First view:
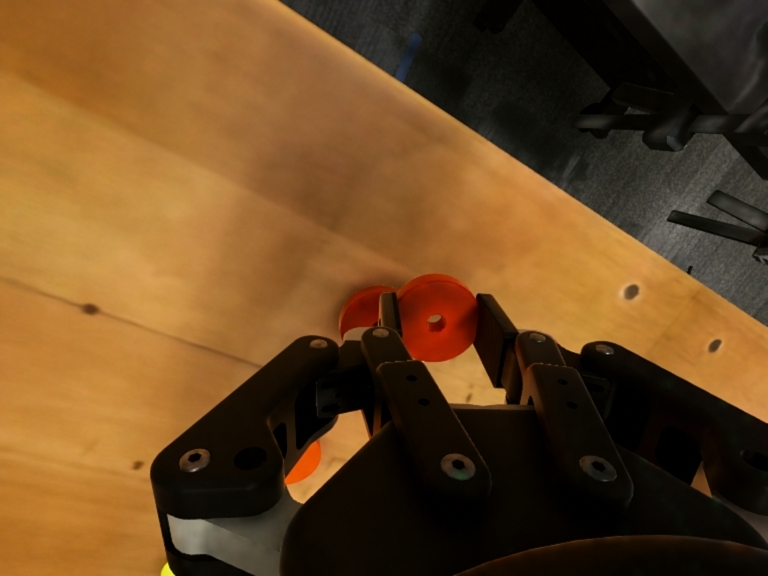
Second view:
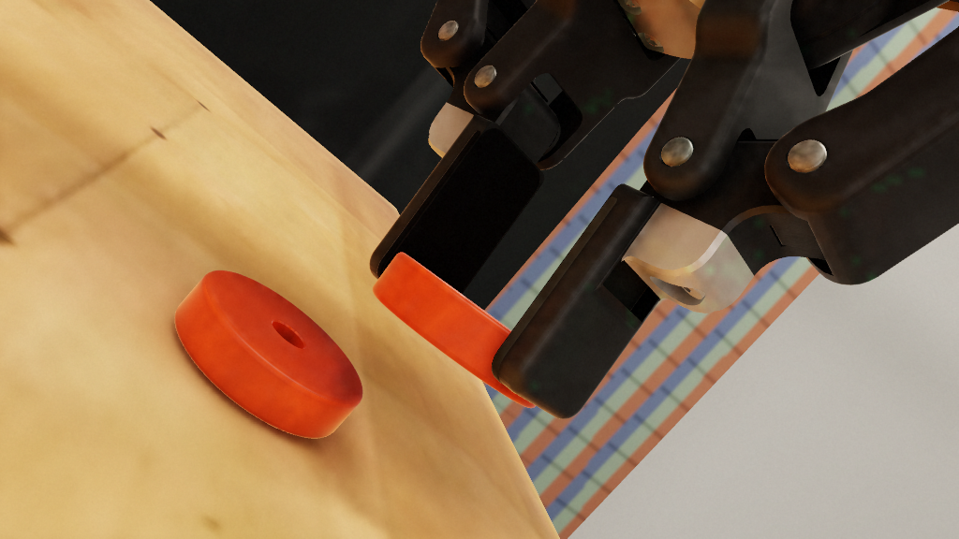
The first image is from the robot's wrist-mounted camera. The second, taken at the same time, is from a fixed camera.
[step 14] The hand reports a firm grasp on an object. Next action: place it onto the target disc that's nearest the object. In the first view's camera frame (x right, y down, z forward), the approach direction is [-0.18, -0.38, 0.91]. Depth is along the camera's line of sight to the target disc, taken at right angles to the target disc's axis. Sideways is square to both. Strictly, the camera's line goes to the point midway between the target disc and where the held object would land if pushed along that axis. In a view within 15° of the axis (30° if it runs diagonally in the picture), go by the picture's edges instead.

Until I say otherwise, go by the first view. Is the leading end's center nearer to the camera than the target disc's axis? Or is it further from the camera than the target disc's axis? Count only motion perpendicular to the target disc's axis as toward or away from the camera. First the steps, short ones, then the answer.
The first view: leading end at (432, 313), target disc at (379, 328)
The second view: leading end at (451, 349), target disc at (289, 333)
Let g be the gap along the axis, d the offset away from the first view's camera, and s the offset to the right in the first view
s ≈ 24.0 mm
In the first view it looks 2.2 mm out along the axis: 0.5 g + 0.86 d - 0.11 s = 2.2
In the second view it looks 16.5 mm out along the axis: 0.95 g - 0.28 d - 0.12 s = 16.5
Solving: g = 18.8 mm, d = -5.3 mm
Final answer: Nearer
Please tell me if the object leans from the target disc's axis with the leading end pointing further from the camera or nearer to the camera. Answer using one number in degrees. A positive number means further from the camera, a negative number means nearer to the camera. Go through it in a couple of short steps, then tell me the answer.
If it were straight, the object would be seen about 31° from end-on
It's seen about 26° from end-on
Its back end leans 31 - 26 = 5° nearer to the camera, so its leading end points further from the camera
Final answer: +5
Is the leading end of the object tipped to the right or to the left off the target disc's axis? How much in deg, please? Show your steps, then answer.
Leading end at (432, 313)
10 mm back along its center line: (436, 324)
If it were straight, that would be at (440, 324)
The difference has a component of 3.2 px to the left
At about 2.5 px/mm, that's 3.2 / 2.5 = 1.3 mm
Its back end leans asin(1.3 / 10) = 7° that way, so its leading end points to the right
Final answer: 7° right
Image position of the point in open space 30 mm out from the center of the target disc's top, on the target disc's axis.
(392, 363)
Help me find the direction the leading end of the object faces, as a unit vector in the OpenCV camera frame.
[-0.03, -0.36, 0.93]
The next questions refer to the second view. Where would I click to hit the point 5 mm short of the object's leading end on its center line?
(467, 327)
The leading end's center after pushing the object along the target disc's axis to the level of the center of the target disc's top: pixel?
(384, 422)
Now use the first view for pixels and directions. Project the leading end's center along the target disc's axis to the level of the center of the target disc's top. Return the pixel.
(421, 296)
